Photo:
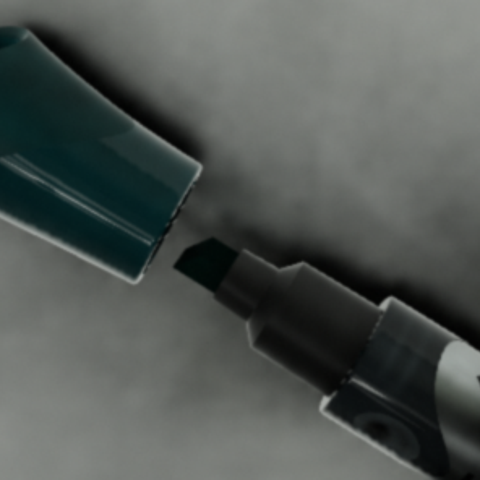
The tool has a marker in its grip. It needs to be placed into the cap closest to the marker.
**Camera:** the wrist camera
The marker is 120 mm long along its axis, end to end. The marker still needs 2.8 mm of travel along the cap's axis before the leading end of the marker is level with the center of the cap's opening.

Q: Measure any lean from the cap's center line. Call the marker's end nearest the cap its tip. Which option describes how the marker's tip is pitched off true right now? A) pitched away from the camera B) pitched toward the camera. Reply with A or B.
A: A
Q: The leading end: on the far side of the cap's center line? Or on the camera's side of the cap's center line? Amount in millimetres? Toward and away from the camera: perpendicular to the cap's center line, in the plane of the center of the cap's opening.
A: Unclear from this view: somewhere between 17.0 mm to the camera's side and 6.0 mm to the far side. A closer look or another angle would help.
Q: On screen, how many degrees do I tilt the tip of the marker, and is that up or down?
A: 3°, down
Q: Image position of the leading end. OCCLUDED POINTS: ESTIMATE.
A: (182, 250)
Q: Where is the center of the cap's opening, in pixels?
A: (169, 225)
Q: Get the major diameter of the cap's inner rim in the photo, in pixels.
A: 114 px
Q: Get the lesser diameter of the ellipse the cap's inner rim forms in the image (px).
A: 4 px
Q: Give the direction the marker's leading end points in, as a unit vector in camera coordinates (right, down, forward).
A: [-0.85, -0.53, 0.01]
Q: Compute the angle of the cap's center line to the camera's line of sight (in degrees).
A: 88°
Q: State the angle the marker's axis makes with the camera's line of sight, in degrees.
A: 86°
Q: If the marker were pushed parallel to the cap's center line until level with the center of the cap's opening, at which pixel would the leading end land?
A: (162, 239)
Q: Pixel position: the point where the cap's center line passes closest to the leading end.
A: (190, 236)
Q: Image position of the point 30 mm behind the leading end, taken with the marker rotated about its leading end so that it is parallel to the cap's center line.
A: (396, 369)
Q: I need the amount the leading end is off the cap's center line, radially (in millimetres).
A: 3.2 mm
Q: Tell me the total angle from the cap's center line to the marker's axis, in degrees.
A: 4°
